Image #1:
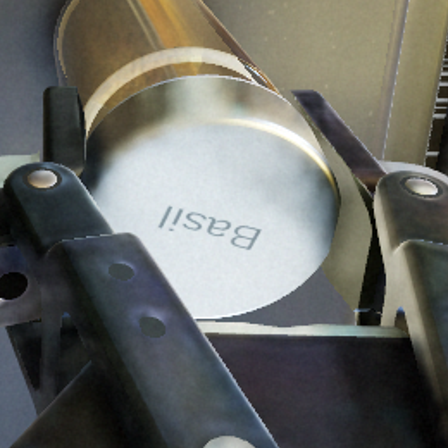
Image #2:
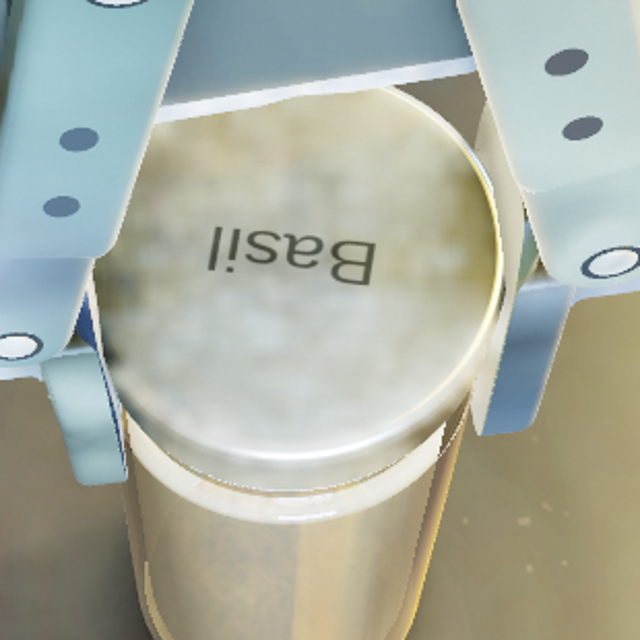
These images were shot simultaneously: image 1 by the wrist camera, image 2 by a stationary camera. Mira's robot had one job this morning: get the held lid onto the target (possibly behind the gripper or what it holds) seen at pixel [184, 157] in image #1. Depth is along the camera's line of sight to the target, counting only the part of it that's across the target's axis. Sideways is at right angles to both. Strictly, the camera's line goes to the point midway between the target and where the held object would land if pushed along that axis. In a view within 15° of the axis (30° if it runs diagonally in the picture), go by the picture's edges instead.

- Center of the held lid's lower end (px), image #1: (196, 177)
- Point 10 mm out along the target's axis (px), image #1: (196, 182)
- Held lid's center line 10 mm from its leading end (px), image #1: (205, 213)
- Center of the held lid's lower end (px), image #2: (289, 304)
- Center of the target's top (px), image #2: (286, 346)
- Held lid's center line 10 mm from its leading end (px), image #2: (290, 270)
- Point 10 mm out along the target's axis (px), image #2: (288, 302)
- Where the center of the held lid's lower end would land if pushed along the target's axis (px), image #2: (288, 344)
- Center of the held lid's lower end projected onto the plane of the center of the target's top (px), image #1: (186, 156)

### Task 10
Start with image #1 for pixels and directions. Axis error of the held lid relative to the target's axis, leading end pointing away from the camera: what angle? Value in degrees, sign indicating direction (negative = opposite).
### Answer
-8

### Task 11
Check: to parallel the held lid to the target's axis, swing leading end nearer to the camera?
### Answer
No

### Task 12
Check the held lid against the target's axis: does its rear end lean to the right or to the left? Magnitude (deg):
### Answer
6 deg left

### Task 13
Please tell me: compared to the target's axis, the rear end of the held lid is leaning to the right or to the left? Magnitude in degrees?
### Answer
6 deg left

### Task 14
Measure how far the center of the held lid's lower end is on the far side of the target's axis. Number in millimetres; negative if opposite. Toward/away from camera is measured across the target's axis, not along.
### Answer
-0.2

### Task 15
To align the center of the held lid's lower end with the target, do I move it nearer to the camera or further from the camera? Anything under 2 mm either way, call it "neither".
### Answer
neither
